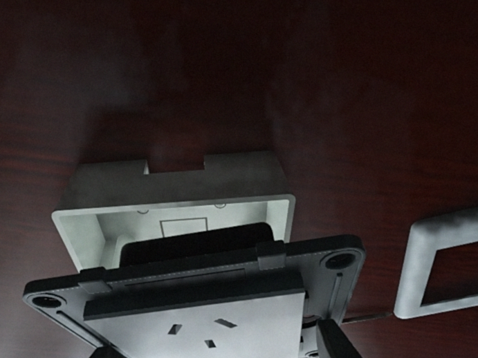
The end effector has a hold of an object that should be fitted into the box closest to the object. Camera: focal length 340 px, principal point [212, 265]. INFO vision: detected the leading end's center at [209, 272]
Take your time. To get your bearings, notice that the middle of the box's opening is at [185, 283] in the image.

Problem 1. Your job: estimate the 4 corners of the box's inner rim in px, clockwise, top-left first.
[56, 215], [290, 198], [271, 328], [116, 339]
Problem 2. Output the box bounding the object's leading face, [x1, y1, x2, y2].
[120, 217, 274, 309]
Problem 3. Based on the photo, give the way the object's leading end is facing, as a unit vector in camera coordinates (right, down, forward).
[-0.05, -0.85, 0.53]
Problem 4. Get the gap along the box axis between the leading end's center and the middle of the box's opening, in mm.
17.8
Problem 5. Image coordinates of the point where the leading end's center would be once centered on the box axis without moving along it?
[185, 316]
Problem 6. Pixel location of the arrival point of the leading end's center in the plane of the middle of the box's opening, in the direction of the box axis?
[207, 239]
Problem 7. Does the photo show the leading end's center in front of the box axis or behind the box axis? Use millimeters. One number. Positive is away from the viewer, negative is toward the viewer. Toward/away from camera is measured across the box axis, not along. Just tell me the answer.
-26.0
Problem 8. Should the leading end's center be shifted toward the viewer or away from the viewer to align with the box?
Away
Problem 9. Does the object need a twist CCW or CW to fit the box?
It needs an 8° twist CW.
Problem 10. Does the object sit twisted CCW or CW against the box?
It sits twisted 8° CCW.
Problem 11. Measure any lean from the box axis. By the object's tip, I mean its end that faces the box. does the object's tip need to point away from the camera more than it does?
yes
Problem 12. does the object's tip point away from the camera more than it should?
no
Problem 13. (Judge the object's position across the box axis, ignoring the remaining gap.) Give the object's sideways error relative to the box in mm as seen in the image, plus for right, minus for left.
+9.5 mm
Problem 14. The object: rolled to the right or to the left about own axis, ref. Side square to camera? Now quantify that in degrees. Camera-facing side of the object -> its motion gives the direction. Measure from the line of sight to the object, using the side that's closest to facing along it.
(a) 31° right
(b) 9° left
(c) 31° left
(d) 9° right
b
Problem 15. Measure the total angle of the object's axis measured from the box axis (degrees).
12
